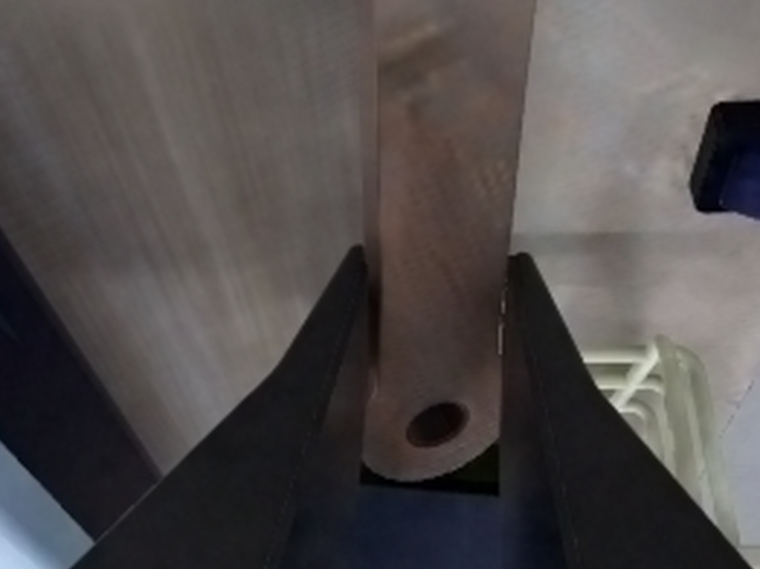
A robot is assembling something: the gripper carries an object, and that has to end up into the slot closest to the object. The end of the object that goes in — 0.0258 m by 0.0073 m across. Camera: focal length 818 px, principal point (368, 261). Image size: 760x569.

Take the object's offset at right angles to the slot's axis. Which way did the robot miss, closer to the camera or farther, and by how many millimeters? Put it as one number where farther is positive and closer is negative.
-2.8 mm
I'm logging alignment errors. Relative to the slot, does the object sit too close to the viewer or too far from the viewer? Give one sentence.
It sits too close to the viewer.
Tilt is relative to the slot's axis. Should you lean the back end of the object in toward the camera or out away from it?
toward
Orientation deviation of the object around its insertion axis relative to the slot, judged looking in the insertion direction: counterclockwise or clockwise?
counterclockwise
